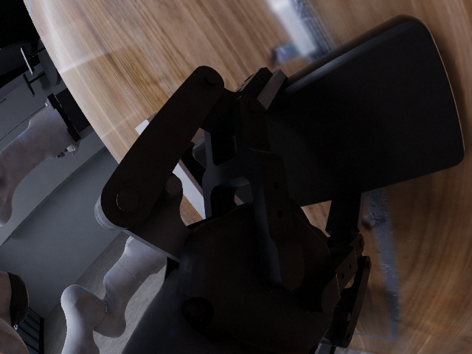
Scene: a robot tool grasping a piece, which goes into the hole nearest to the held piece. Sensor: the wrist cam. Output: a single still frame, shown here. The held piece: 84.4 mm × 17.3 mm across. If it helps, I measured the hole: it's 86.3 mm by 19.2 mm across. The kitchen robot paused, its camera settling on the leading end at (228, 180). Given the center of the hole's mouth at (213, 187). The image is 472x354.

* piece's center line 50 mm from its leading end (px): (272, 163)
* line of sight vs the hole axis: 38°
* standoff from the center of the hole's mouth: 22.1 mm
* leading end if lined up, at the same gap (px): (229, 186)
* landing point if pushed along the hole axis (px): (212, 182)
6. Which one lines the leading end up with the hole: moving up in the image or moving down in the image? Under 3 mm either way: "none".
down
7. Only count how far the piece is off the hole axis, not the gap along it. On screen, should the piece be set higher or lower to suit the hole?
lower
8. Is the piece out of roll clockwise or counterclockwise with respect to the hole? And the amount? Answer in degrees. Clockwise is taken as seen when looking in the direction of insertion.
counterclockwise, 8°
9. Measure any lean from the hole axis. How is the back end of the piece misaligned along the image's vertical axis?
Tilted up
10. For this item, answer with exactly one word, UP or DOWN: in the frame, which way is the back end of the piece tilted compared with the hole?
UP
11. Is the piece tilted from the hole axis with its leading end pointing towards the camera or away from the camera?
away
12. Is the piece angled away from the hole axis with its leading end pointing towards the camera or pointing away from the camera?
away
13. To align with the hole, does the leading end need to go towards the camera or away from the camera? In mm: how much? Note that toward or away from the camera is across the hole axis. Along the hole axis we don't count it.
away, 1.2 mm
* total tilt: 10°
